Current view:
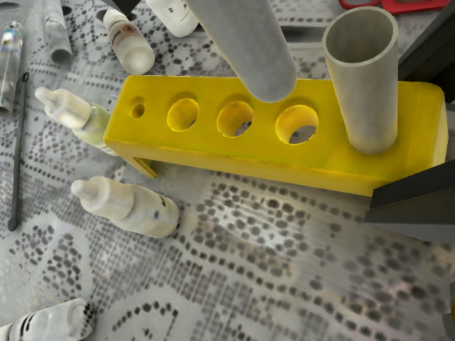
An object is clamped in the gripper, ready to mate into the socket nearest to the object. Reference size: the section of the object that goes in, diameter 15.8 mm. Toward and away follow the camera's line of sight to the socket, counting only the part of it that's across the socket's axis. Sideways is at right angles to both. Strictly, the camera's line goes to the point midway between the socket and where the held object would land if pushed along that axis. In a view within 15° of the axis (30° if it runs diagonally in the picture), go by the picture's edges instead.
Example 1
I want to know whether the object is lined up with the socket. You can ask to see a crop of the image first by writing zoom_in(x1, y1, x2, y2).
zoom_in(130, 0, 390, 260)
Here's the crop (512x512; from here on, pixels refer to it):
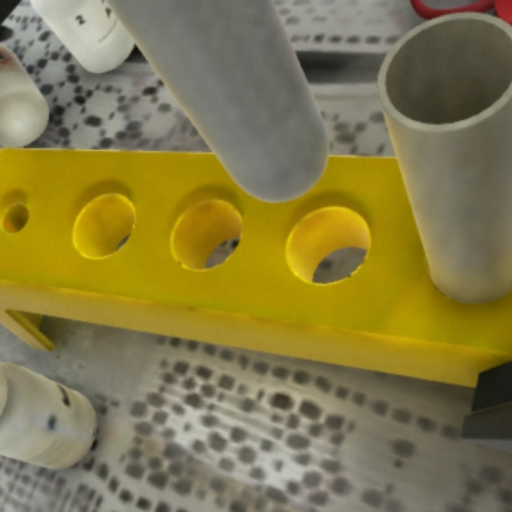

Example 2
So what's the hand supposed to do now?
Shift the object 0.7 mm to the left and 2.2 mm further from the camera. Then guide it straight in.

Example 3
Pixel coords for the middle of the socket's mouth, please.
[327, 245]

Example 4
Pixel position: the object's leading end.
[288, 170]

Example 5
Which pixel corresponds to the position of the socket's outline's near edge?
[345, 276]

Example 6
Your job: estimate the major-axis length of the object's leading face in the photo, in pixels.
86

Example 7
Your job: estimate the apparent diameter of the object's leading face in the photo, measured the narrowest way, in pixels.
66

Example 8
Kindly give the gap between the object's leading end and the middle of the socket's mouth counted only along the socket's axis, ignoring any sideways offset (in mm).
30.5

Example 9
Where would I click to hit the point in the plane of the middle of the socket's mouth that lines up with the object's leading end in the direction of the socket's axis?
[335, 251]

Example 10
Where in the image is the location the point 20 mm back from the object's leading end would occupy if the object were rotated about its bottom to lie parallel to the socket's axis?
[243, 92]
